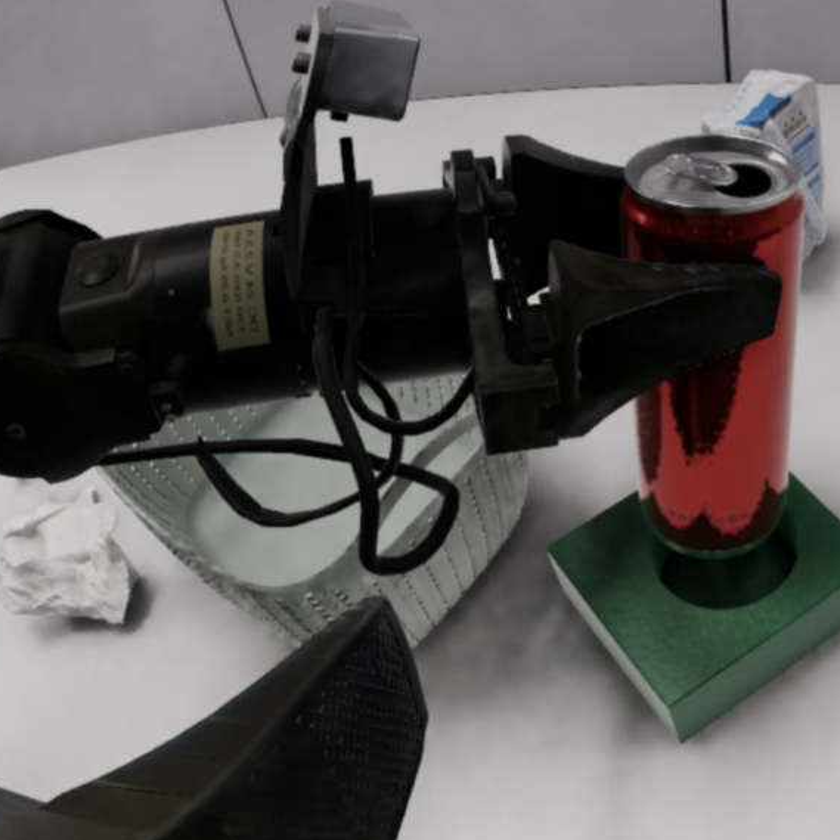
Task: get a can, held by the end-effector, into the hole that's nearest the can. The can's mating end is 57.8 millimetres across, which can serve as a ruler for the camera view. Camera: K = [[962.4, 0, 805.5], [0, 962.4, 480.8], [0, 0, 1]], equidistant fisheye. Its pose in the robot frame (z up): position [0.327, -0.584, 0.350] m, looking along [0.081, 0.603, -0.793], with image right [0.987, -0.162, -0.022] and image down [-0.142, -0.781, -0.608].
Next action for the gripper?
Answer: Tilt the can's rear end 6 degrees left and 8 degrees to the near side, pivoting on its leading end. Shift the can 2 mm right and 13 mm to the near side. Then slide it straight in.
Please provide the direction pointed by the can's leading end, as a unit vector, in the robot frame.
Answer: [-0.10, -0.15, -0.98]
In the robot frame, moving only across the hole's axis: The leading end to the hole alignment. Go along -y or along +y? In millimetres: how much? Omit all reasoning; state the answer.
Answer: -y, 13 mm
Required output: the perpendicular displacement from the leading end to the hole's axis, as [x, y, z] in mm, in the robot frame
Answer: [2.5, -12.7, 0.0]
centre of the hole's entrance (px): (724, 544)
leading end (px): (713, 511)
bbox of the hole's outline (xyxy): [650, 485, 798, 608]
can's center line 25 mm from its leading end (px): (712, 464)
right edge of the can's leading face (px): (778, 505)
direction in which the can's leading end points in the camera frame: [-0.06, 0.73, 0.68]
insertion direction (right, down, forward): [0.02, 0.61, 0.79]
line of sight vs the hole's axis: 34 degrees
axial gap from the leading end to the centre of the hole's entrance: 6 mm
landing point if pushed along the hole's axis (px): (714, 519)
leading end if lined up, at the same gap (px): (723, 536)
